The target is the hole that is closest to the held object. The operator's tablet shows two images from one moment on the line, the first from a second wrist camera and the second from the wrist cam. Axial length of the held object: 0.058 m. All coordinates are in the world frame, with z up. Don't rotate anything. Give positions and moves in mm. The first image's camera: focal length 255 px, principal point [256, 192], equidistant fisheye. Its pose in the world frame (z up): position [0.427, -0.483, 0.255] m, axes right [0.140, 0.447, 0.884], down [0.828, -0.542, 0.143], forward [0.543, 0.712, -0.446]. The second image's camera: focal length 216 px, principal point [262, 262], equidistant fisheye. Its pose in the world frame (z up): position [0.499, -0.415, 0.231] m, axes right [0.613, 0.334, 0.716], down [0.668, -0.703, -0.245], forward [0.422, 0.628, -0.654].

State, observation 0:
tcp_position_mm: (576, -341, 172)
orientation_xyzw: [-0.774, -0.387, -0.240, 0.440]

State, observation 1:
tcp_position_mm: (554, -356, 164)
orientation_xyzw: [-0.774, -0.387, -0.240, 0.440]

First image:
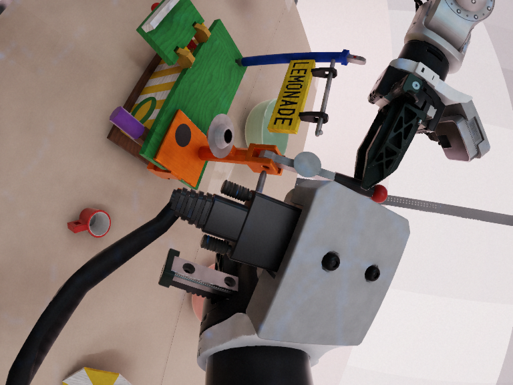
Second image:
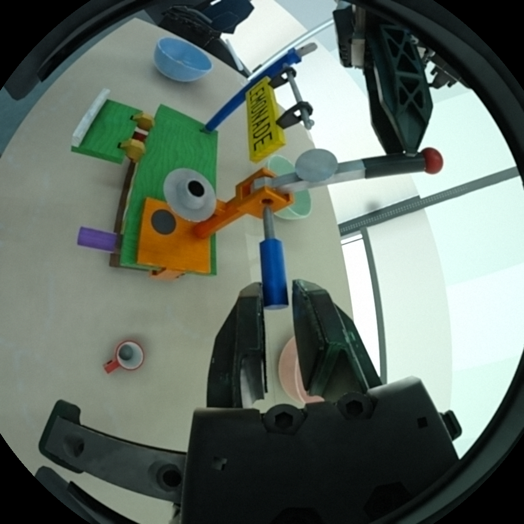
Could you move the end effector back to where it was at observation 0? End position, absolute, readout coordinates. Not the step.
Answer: (576, -341, 172)

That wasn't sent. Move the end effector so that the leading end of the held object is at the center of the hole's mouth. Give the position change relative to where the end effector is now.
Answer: (-2, 3, 0)
